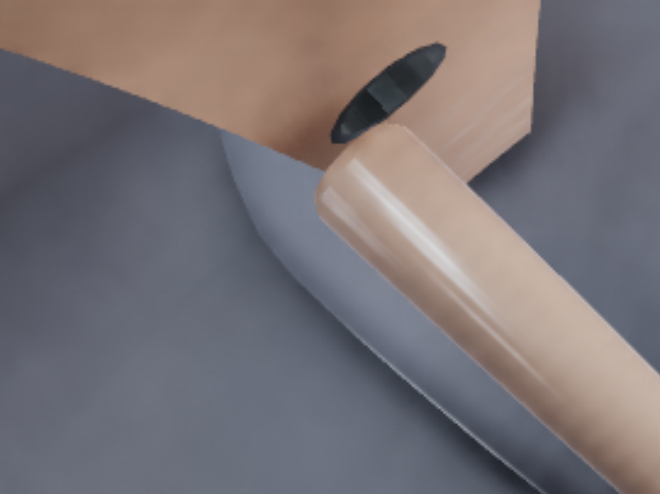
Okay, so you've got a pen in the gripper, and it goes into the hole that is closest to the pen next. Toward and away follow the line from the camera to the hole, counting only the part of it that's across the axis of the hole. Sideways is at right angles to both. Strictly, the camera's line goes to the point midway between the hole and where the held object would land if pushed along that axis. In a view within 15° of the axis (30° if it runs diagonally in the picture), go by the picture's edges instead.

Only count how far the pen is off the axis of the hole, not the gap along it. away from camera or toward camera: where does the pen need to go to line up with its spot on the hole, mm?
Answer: away from camera, 7.9 mm

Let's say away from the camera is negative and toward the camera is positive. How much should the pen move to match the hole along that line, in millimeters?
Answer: -7.9 mm

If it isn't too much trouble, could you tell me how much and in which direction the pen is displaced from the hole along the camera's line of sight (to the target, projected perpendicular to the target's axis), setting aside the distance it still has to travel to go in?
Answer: 7.9 mm toward the camera

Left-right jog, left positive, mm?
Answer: -5.9 mm

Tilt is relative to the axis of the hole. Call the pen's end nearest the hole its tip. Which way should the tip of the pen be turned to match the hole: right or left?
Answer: Right
